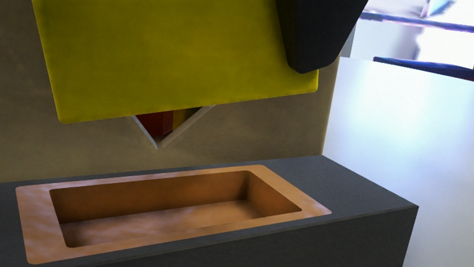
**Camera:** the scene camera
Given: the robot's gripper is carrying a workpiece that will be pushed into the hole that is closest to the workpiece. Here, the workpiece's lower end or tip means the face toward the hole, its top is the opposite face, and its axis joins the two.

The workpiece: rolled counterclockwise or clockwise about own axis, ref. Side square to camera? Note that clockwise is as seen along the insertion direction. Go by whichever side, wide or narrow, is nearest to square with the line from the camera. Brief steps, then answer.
Across its lower end, its midline runs from (57, 104) to (291, 77)
Square to the camera, that would run from (60, 94) to (301, 85)
So it's rolled about 14° counterclockwise
Answer: Counterclockwise
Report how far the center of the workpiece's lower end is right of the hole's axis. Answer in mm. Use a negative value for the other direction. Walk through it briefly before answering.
Lower end at (185, 89), hole at (178, 200)
Gap along the axis ≈ 30.9 mm
Pushed straight in, it lands at (179, 200)
Its miss has a component of 0.6 px right
Scale that way ≈ 3.62 px/mm
Offset = 0.6 / 3.62 = 0.2 mm
Answer: 0.2
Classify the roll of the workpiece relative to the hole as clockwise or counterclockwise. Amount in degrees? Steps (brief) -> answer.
Across its lower end, its midline runs from (57, 104) to (291, 77)
Matched to the hole, that would run from (58, 108) to (285, 74)
So it's rolled about 6° clockwise
Answer: 6 degrees clockwise
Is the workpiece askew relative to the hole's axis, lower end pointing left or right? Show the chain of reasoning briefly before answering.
Lower end at (185, 89)
10 mm back along its center line: (182, 49)
If it were straight, that would be at (187, 48)
The difference has a component of 4.9 px left
At about 4.17 px/mm, that's 4.9 / 4.17 = 1.2 mm
Its top leans asin(1.2 / 10) = 7° that way, so its lower end points right
Answer: Right
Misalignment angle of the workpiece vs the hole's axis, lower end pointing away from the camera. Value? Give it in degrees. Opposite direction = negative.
6
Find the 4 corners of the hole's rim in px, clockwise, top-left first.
(48, 189), (248, 169), (304, 210), (66, 249)
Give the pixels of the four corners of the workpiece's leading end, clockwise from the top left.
(55, 86), (268, 65), (319, 92), (59, 126)
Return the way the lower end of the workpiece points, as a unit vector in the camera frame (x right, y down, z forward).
[0.00, 0.88, 0.48]
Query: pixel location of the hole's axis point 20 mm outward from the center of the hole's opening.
(182, 131)
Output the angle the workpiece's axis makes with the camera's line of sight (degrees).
73
